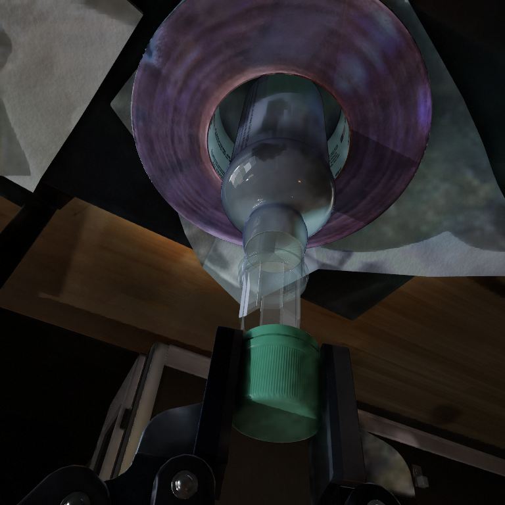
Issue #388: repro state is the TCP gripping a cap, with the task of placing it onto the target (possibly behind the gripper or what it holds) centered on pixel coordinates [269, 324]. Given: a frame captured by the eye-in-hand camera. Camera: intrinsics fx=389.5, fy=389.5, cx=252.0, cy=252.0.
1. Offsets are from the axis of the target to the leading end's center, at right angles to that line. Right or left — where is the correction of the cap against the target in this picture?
Left

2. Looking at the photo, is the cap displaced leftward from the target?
No

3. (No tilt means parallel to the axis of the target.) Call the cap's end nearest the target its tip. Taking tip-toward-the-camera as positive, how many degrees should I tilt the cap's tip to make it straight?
3 degrees

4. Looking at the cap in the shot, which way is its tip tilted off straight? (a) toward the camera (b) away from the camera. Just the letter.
b

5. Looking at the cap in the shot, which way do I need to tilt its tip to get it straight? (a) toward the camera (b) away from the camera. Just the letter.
a
